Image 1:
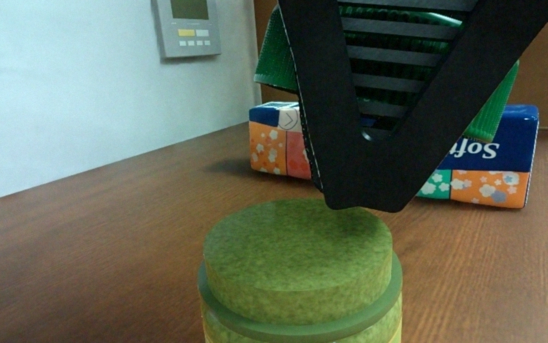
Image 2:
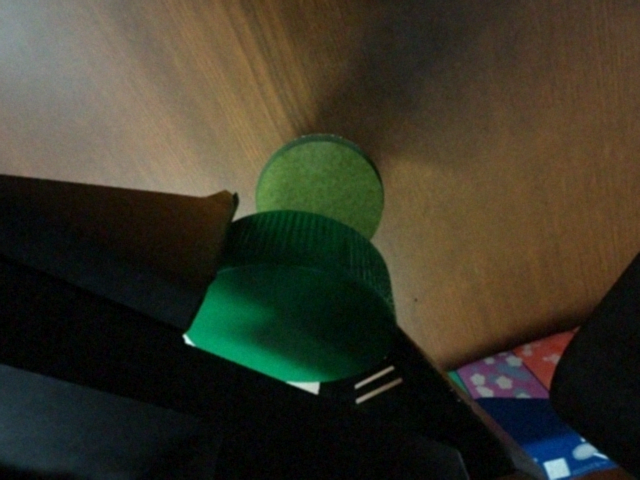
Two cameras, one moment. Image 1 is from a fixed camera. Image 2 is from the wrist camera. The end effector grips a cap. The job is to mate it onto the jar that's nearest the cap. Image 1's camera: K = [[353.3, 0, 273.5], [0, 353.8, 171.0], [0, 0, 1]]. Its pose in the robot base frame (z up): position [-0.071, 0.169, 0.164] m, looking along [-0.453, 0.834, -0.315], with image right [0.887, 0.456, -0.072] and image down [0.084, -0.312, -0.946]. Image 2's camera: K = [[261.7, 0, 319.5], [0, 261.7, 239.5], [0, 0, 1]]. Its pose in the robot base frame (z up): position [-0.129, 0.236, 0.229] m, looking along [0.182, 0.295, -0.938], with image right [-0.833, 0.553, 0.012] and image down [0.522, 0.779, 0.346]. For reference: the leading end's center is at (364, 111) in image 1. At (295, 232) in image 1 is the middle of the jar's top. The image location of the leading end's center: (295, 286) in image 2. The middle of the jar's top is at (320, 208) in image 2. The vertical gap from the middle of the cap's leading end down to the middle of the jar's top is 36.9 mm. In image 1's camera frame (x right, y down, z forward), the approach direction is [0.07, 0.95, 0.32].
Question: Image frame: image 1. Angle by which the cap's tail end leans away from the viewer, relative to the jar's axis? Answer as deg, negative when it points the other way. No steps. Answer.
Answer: +9

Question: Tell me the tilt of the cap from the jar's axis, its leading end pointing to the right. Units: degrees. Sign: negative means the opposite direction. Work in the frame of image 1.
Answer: -18

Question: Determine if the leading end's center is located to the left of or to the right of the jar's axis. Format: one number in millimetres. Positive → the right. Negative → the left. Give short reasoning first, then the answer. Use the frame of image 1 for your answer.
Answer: Leading end at (364, 111), jar at (295, 232)
Gap along the axis ≈ 36.9 mm
Pushed straight on, it lands at (363, 226)
Its miss has a component of 67.9 px to the right
Scale that way ≈ 3.15 px/mm
Offset = 67.9 / 3.15 = 21.6 mm
Final answer: +21.6

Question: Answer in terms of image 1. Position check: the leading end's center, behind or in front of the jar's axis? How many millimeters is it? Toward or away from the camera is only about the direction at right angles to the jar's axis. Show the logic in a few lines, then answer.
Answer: Image 1: leading end at (364, 111), jar at (295, 232)
Image 2: leading end at (295, 286), jar at (320, 208)
Let g be the gap along the axis, d the offset away from image 1's camera, and s the offset to the right in image 1
s ≈ 21.5 mm
In image 1 it looks 33.4 mm out along the axis: 0.88 g + 0.47 d - 0.05 s = 33.4
In image 2 it looks -10.9 mm across the axis (right is positive): 0.76 d - 0.65 s = -10.9
Solving: g = 37.0 mm, d = 4.0 mm
Final answer: 4.0 mm behind

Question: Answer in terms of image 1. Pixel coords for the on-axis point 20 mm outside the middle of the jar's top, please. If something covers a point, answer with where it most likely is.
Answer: (292, 173)

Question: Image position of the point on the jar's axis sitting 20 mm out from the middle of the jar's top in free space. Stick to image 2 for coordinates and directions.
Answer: (321, 220)

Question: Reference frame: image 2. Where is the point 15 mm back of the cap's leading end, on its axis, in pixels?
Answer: (289, 323)

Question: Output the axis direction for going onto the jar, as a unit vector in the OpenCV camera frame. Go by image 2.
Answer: [-0.01, -0.35, 0.94]

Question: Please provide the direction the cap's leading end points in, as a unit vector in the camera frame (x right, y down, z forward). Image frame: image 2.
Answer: [0.05, -0.64, 0.77]

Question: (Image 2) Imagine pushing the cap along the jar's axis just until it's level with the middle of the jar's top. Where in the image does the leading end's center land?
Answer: (301, 248)
